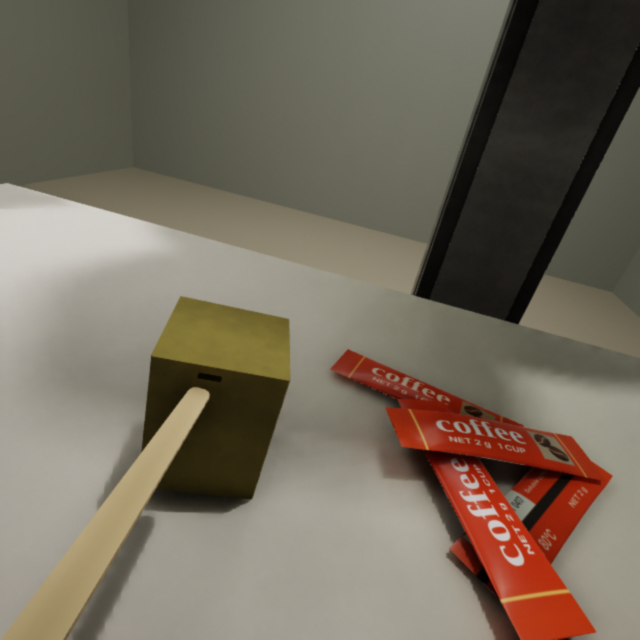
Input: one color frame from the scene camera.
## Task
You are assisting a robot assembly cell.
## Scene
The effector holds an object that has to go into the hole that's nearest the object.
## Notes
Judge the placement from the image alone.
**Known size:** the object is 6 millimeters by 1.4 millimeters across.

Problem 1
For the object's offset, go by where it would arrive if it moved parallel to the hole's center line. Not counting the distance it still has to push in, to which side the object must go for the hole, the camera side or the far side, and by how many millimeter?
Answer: To the camera side, 3.4 mm.
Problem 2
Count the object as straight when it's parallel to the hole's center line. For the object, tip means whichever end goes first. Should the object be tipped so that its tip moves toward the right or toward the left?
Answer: Its tip should move toward the left.
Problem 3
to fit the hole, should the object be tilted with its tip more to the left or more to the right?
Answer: left
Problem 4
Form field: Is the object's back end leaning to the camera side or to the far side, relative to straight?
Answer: The back end leans 15° to the camera side.
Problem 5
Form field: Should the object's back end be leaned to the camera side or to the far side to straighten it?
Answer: The back end should be leaned 15° to the far side.
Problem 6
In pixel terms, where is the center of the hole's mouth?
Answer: (209, 377)
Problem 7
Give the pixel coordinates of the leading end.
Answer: (201, 390)
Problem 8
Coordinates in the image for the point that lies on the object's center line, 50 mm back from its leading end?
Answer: (113, 521)
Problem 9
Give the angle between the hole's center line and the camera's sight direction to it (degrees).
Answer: 39°
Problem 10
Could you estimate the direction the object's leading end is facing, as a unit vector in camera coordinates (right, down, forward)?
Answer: [-0.02, -0.23, 0.97]
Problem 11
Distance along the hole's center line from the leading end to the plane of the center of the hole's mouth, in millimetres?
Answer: 2.2 mm
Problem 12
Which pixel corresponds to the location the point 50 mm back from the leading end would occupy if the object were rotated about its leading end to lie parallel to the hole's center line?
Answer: (147, 586)
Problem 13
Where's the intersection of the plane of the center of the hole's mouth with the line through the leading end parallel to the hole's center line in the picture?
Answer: (202, 385)
